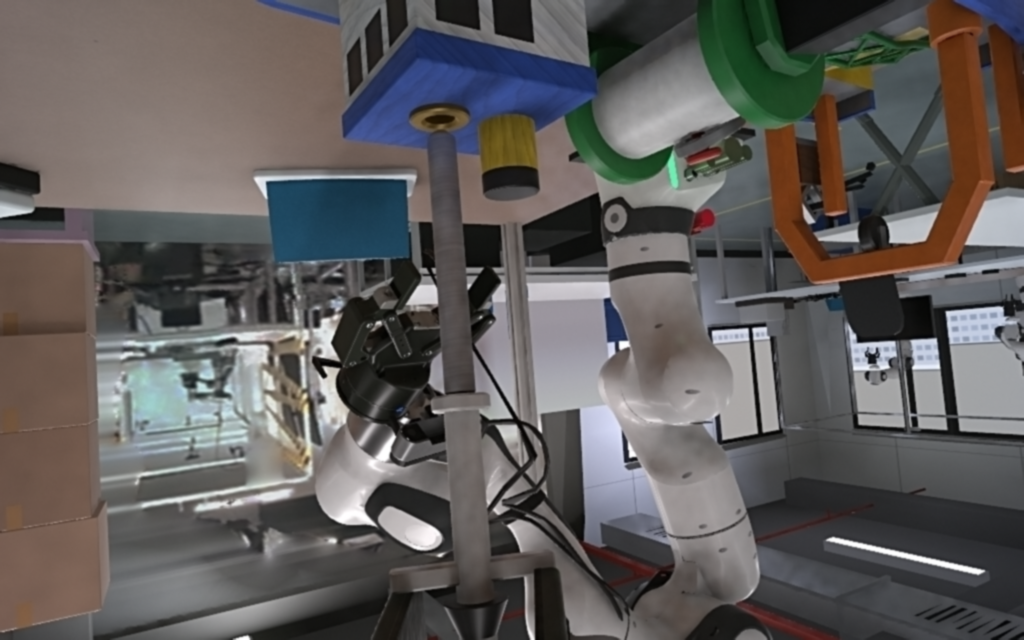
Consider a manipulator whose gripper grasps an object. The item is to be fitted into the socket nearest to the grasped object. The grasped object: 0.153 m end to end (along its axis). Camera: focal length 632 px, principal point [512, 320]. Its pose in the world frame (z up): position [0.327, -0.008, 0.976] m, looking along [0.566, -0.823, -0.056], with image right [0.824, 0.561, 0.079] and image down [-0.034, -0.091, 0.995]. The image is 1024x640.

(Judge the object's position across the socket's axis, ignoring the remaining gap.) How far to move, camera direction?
3 mm away from the camera.

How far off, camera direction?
3 mm too close to the camera.

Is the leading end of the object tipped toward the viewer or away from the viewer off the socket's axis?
away

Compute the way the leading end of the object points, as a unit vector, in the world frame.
[0.06, -0.11, -0.99]

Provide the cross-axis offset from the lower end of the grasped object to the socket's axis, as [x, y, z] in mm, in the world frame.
[1.6, -2.6, 0.0]
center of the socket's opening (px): [440, 122]
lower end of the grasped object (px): [440, 133]
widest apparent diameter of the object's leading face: 27 px
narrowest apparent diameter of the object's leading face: 13 px
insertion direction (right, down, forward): [-0.08, -1.00, 0.06]
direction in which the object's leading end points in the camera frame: [-0.09, -0.98, 0.18]
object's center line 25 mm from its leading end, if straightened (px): [447, 223]
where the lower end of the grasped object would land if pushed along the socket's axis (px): [439, 117]
